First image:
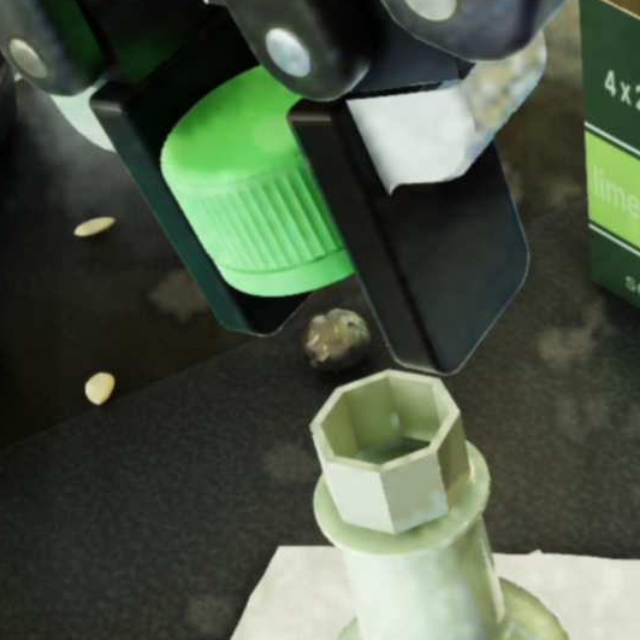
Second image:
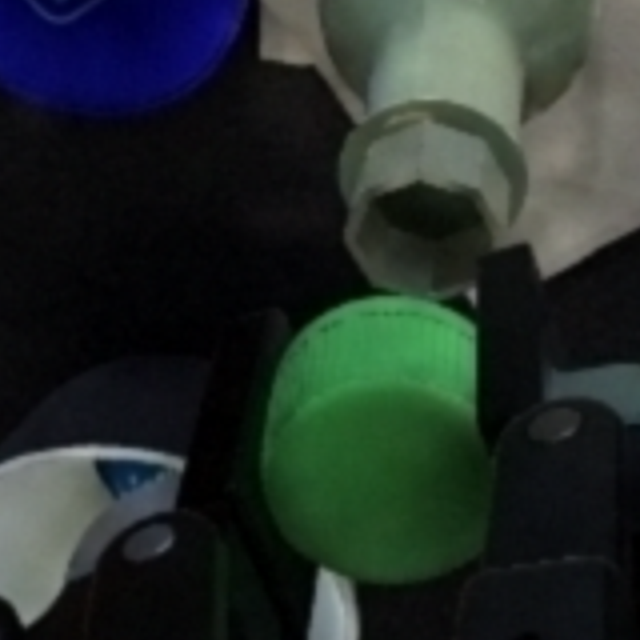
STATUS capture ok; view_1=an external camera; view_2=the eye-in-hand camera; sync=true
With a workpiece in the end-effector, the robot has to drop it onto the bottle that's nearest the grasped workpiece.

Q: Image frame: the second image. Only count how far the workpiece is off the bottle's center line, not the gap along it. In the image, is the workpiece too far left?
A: Yes
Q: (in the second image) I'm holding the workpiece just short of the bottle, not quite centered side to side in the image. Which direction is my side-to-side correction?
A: Rightward.
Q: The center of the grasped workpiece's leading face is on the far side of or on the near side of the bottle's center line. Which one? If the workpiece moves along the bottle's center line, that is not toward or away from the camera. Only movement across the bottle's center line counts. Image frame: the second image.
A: Near side
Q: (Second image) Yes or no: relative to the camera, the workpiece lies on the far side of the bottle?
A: No
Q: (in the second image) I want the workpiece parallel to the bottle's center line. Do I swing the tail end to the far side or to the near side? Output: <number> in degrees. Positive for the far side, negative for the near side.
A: 11
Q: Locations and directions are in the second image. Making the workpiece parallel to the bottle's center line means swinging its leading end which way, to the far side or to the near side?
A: Near side
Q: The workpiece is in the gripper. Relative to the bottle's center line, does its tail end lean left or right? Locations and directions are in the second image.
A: Right
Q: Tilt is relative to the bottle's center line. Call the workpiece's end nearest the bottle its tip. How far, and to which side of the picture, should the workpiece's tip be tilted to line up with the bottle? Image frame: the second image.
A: 4° to the right
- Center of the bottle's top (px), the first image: (383, 418)
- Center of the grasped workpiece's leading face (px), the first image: (319, 222)
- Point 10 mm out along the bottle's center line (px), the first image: (371, 363)
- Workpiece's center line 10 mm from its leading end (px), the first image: (285, 153)
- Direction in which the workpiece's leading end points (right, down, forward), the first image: [0.31, 0.69, 0.65]
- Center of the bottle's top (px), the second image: (424, 238)
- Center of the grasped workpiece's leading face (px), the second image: (392, 400)
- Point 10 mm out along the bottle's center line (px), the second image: (416, 286)
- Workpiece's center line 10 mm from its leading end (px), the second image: (390, 453)
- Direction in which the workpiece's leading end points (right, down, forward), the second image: [-0.01, -0.37, 0.93]
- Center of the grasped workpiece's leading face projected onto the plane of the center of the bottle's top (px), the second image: (422, 221)
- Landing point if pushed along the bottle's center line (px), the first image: (369, 429)
